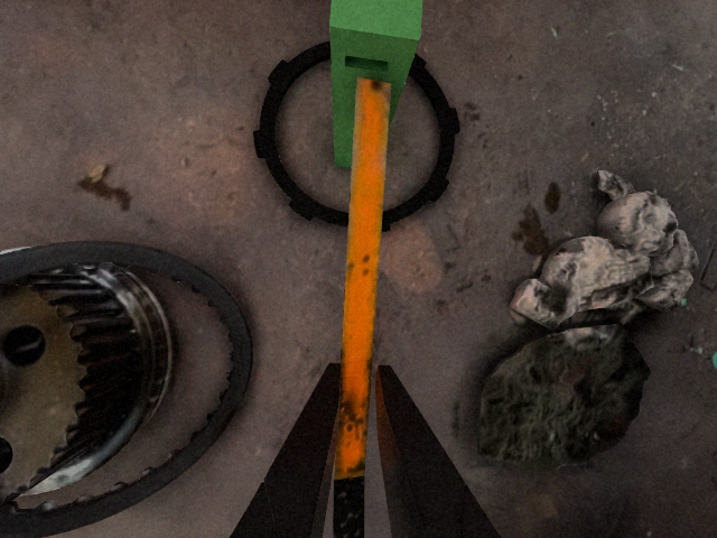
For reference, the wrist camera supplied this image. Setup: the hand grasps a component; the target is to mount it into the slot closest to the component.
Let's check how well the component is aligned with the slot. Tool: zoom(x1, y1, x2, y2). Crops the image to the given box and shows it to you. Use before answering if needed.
zoom(290, 10, 490, 210)
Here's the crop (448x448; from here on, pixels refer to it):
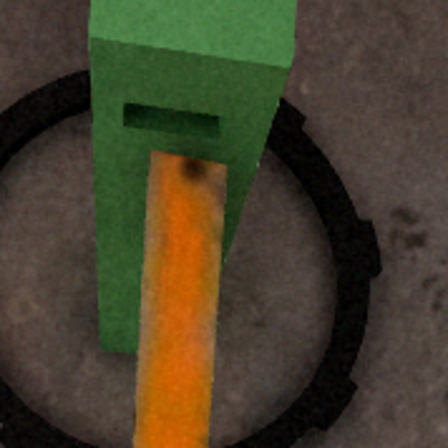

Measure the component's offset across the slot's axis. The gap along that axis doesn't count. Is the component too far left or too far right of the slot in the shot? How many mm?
Right, 2.5 mm

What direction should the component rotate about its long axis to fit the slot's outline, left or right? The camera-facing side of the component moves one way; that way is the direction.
left

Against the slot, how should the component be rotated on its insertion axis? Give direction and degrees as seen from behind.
Anticlockwise 7°

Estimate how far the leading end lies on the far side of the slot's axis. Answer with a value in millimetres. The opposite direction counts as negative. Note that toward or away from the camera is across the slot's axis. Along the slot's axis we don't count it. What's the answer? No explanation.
2.5

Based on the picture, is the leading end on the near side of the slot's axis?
no

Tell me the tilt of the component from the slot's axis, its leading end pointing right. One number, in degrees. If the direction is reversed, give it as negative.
-1

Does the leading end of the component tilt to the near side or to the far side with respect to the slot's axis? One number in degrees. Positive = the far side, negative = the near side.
-6

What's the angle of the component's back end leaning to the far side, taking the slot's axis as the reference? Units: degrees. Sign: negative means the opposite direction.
6

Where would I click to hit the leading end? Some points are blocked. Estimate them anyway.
(189, 158)

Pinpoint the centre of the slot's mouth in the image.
(173, 121)

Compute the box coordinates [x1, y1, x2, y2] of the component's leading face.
[149, 147, 227, 168]

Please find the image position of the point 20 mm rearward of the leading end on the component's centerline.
(181, 301)

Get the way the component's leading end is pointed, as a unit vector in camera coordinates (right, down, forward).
[0.05, -1.00, -0.06]

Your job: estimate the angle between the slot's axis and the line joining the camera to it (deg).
46

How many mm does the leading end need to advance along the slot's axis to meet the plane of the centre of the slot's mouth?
2.9 mm

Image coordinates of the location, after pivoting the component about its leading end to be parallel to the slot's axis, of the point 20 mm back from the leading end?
(180, 293)

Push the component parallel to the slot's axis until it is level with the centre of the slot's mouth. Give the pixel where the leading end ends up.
(190, 139)
